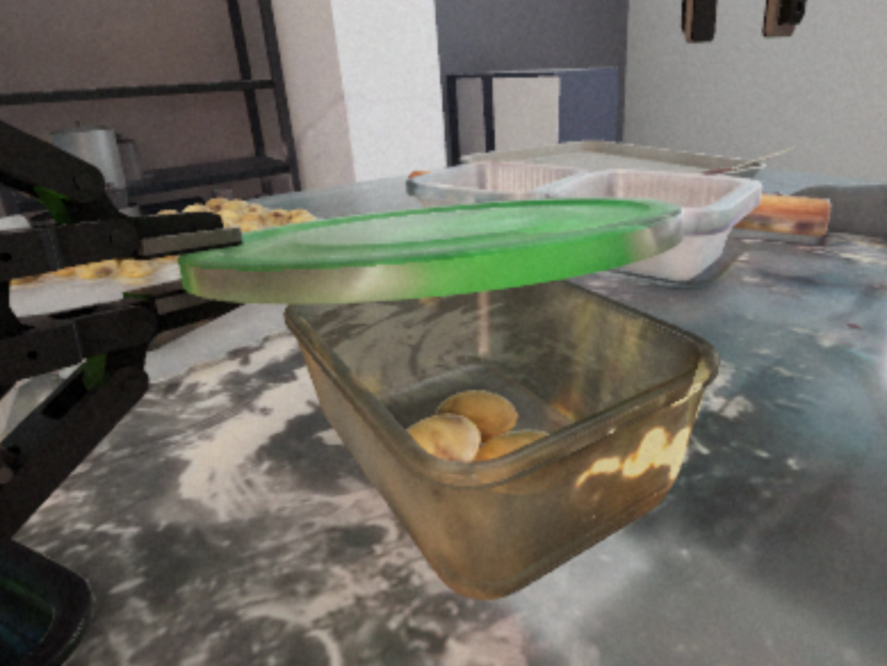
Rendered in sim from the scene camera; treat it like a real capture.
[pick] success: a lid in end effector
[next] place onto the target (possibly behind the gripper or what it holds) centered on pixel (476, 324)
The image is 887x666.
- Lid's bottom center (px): (440, 246)
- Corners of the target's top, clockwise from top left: (270, 300), (491, 248), (750, 354), (440, 502)
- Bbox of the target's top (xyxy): [270, 248, 750, 502]
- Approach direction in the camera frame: [0.04, 0.93, 0.38]
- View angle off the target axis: 65°
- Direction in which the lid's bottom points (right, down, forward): [0.08, 0.97, 0.22]
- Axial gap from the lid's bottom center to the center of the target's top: 36 mm
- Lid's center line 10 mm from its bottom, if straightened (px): (438, 223)
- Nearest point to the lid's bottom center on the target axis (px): (471, 247)
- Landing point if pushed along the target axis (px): (446, 322)

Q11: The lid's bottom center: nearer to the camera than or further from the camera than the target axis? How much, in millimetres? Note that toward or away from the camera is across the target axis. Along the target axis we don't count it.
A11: Hard to tell from this view: somewhere between 3 mm nearer and 7 mm further. I'd look again from closer, or from another side.

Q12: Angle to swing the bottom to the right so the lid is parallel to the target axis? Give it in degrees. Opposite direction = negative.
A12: -2

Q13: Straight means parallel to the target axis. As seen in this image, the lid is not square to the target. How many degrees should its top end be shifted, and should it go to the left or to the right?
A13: 2 degrees, to the right

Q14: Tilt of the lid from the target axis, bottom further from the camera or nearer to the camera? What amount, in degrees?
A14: Nearer, 9°

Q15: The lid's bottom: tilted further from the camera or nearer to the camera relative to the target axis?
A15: Nearer
